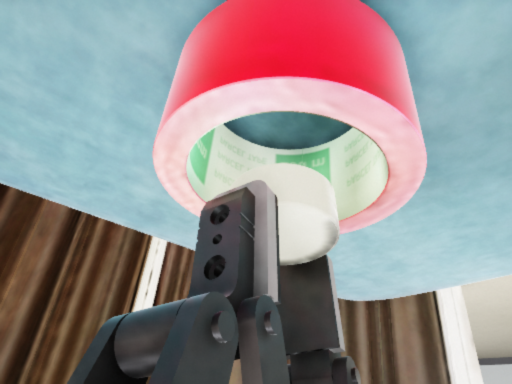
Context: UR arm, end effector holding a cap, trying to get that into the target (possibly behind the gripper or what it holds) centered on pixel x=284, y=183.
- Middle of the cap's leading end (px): (280, 198)
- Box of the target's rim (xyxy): [185, 112, 388, 228]
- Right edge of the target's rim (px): (385, 188)
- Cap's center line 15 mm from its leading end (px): (281, 231)
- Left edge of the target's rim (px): (187, 179)
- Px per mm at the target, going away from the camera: 1.5
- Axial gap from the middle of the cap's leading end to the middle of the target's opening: 5 mm
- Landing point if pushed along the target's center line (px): (281, 188)
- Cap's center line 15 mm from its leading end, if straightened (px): (279, 233)
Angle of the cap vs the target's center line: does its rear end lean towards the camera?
Yes
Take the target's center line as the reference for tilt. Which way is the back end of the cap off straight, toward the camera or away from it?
Toward the camera, by 7°.
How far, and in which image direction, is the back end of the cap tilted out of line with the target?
3° to the right
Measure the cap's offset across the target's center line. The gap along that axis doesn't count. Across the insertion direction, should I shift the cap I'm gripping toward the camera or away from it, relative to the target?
I should shift it toward the camera.
